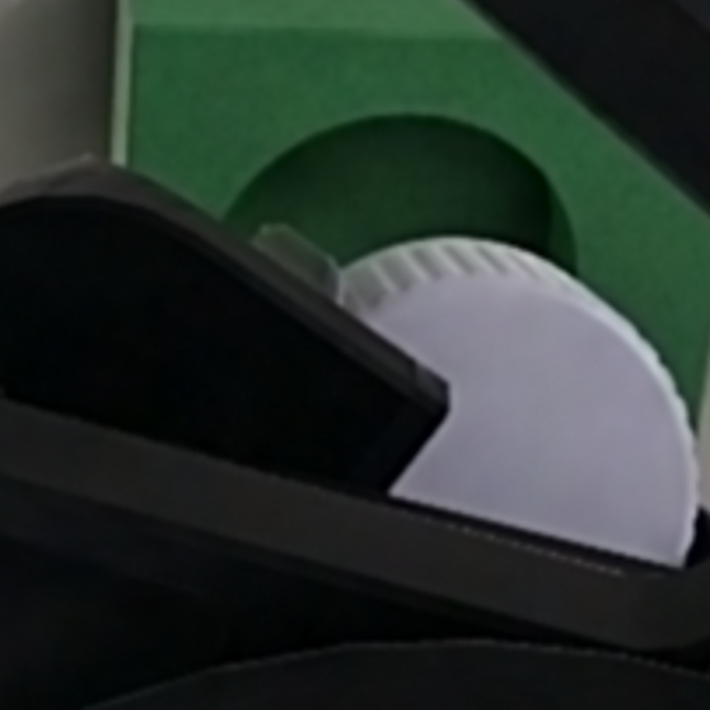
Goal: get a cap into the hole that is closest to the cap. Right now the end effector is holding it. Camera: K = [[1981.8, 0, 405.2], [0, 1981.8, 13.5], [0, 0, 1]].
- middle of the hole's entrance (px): (392, 287)
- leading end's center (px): (444, 442)
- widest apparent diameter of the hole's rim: 380 px
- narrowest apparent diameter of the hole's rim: 327 px
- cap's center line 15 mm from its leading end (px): (475, 487)
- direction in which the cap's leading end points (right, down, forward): [-0.14, -0.03, 0.99]
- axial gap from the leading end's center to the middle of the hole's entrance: 27 mm
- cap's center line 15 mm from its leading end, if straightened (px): (480, 547)
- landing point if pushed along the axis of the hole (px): (394, 290)
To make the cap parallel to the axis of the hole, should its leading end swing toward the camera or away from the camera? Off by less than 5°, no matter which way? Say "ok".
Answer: toward
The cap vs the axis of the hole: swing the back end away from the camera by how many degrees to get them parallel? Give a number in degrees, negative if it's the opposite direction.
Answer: 19.5
